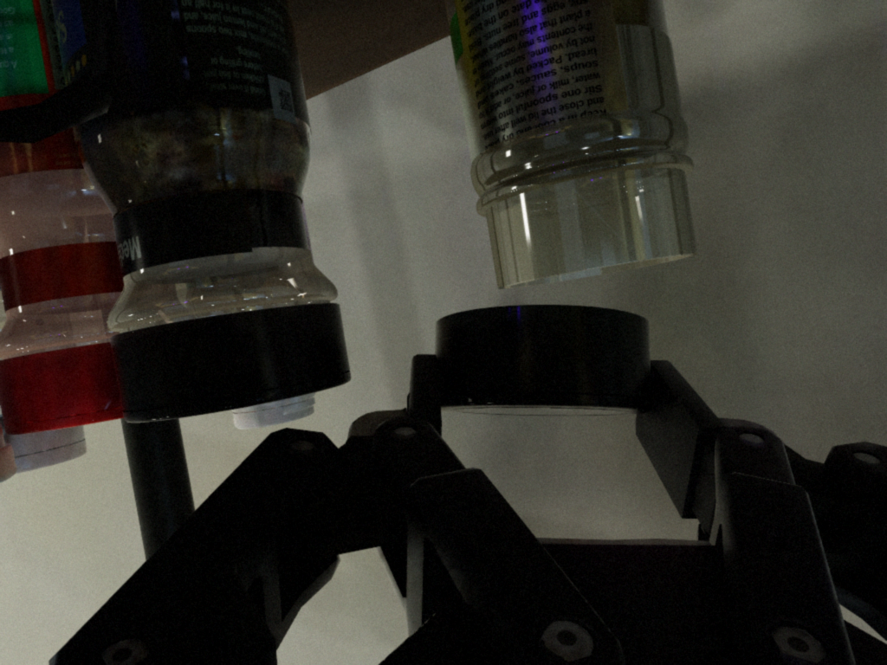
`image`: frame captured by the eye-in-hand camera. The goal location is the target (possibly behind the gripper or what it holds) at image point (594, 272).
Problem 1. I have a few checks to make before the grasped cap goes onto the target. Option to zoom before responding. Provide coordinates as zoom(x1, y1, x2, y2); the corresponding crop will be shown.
zoom(270, 80, 760, 570)
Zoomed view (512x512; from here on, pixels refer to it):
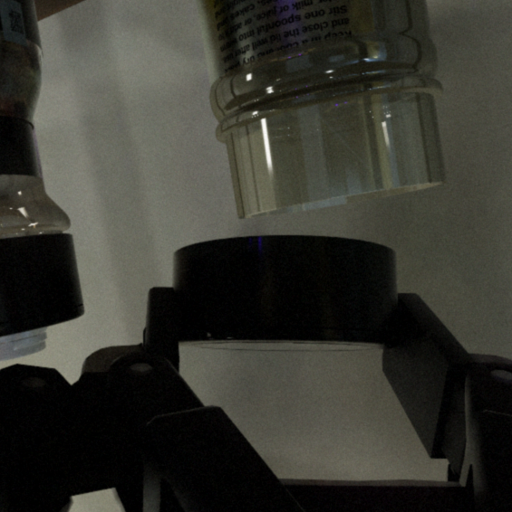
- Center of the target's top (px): [339, 201]
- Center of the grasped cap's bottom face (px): [281, 257]
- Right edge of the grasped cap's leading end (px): [396, 254]
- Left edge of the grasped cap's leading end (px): [175, 259]
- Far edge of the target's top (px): [335, 205]
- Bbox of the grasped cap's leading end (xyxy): [172, 234, 395, 273]
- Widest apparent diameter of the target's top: 200 px
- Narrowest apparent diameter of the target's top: 8 px
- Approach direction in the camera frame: [-0.16, -0.99, -0.01]
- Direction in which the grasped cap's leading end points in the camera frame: [0.02, -0.99, 0.16]
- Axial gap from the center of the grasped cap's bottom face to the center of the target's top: 11.3 mm
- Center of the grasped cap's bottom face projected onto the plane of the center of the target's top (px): [274, 212]
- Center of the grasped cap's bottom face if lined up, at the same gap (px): [346, 246]
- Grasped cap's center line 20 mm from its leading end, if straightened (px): [294, 336]
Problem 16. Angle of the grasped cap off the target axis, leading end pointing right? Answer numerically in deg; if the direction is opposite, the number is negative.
+8
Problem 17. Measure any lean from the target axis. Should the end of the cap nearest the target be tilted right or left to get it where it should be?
left
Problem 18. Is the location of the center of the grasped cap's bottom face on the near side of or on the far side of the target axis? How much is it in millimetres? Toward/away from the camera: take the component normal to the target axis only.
Hard to tell from this view: probably between 16.0 mm to the near side and 1.0 mm to the far side. A closer look or another angle would help.
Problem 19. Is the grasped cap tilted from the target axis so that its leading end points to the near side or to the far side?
Far side
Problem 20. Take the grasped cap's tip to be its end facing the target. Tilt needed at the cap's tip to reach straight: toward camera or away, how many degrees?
Toward, 12°
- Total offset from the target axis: 16.4 mm
